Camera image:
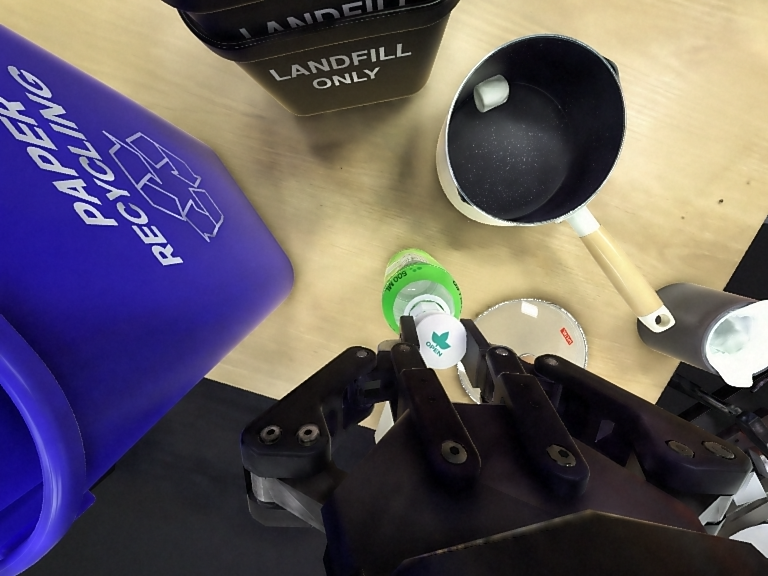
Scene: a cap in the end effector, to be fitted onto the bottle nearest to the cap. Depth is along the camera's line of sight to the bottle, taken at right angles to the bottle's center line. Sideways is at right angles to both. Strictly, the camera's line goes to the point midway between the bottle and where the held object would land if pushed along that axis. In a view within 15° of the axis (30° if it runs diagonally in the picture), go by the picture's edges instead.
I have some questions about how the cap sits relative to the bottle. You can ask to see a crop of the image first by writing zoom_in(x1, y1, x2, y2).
zoom_in(390, 280, 490, 380)
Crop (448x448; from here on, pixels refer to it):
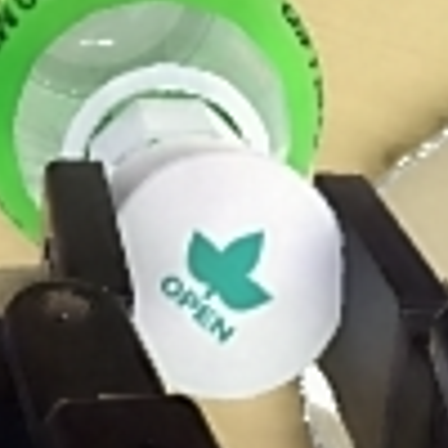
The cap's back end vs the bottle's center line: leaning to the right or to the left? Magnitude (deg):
Right, 7 degrees
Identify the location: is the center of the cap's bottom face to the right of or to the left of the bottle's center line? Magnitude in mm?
Right, 0.2 mm
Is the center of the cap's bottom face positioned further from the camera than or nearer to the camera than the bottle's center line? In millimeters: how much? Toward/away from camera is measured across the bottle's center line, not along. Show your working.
Leading end at x=194, y=247, bottle at x=180, y=210
Gap along the axis ≈ 8.9 mm
Pushed straight on, it lands at x=186, y=224
Its miss has a component of 14.8 px further from the camera
Scale that way ≈ 6.8 px/mm
Offset = 14.8 / 6.8 = 2.2 mm
Final answer: Further, 2.2 mm
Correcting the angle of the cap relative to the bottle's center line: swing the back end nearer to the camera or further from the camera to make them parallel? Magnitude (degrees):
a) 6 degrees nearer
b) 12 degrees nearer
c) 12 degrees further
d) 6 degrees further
c
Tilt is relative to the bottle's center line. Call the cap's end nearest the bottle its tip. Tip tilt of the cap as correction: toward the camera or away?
As correction, the tip should be tilted 12° toward the camera.
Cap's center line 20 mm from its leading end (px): x=223, y=272
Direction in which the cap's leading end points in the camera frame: [0.00, 0.02, 1.00]
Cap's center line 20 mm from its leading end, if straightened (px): x=216, y=310
